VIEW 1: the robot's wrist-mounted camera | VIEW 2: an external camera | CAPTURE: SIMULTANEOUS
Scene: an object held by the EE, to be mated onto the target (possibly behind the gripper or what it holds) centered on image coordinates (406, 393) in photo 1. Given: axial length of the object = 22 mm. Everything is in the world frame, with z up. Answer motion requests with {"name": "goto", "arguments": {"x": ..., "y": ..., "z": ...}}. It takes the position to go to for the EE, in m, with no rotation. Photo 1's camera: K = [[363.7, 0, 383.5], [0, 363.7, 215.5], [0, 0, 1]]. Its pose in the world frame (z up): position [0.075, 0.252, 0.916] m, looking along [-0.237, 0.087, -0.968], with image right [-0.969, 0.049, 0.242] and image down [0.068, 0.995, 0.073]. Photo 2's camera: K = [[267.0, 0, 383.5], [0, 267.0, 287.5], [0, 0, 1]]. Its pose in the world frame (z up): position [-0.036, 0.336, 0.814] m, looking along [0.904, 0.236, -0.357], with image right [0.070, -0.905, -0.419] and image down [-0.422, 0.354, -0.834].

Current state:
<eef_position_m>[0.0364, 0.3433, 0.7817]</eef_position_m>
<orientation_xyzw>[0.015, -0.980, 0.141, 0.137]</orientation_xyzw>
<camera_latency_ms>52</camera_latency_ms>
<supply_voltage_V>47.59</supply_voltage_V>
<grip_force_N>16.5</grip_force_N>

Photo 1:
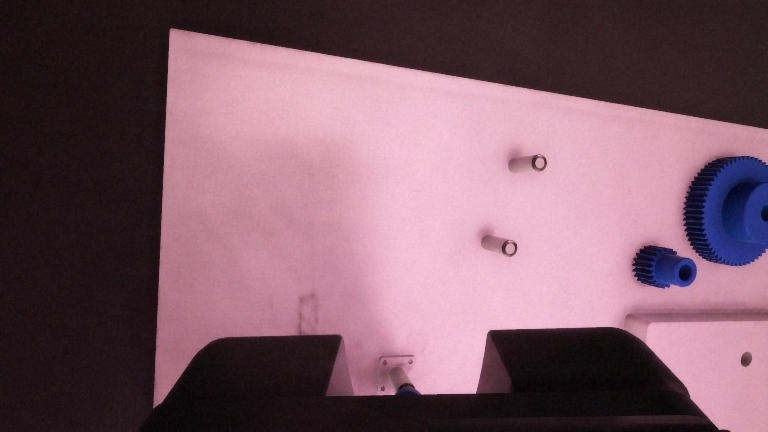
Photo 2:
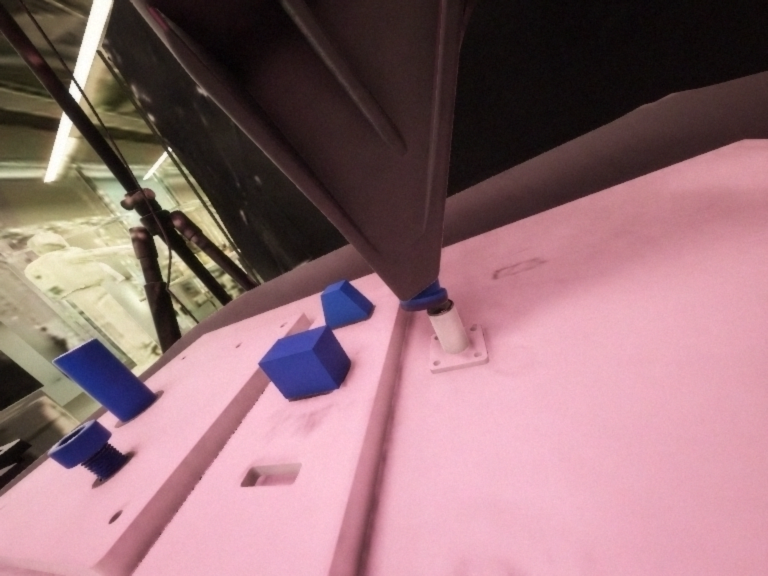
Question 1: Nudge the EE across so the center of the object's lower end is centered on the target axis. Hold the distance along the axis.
{"name": "goto", "arguments": {"x": 0.0362, "y": 0.3395, "z": 0.7817}}

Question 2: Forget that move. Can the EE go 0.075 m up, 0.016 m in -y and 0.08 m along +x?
{"name": "goto", "arguments": {"x": 0.1164, "y": 0.3273, "z": 0.8567}}

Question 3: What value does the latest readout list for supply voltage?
47.59 V
